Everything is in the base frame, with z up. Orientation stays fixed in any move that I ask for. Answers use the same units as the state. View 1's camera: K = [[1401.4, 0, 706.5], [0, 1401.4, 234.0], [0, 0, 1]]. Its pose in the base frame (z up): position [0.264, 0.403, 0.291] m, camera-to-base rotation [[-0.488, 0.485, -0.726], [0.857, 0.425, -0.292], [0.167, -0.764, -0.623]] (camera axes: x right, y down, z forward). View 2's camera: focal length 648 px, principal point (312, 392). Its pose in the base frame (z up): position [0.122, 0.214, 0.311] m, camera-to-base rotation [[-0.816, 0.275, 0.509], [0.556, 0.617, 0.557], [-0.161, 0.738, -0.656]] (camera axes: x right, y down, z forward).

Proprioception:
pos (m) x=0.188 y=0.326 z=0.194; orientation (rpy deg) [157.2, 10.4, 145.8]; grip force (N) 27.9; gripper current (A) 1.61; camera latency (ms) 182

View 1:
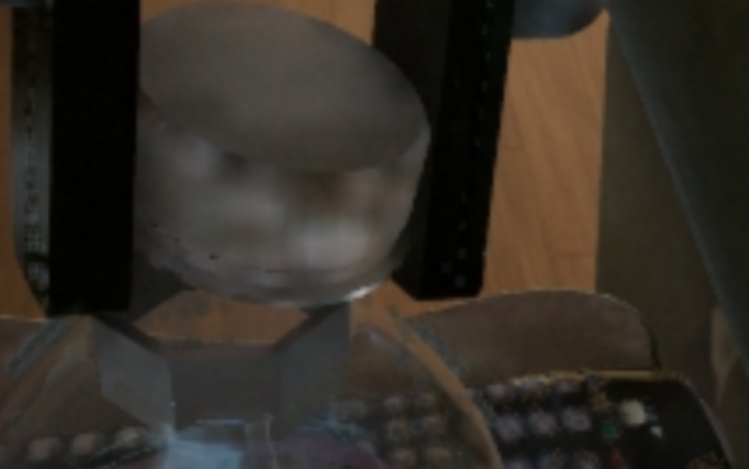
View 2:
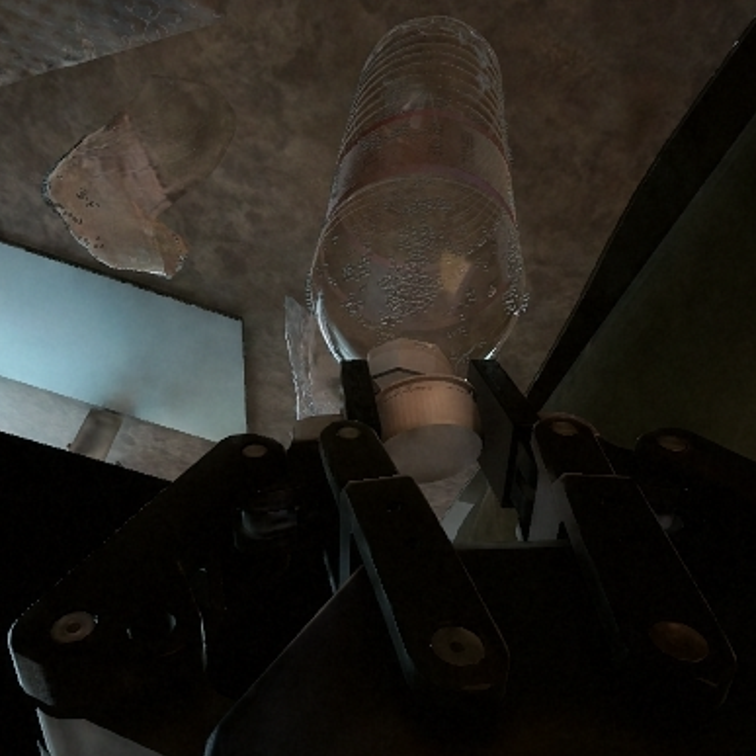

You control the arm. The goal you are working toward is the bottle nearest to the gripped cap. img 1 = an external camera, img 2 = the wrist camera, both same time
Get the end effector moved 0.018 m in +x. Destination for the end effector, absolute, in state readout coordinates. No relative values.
x=0.206 y=0.326 z=0.194

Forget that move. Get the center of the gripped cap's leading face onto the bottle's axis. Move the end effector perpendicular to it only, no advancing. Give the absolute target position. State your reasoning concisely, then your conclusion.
Now at x=0.188 y=0.326 z=0.194
Move by x=0.005 y=0.000 z=0.000
x: 0.188 + 0.005 = 0.193
y: 0.326 + 0.000 = 0.326
z: 0.194 + 0.000 = 0.194
Answer: x=0.193 y=0.326 z=0.194

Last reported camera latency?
182 ms
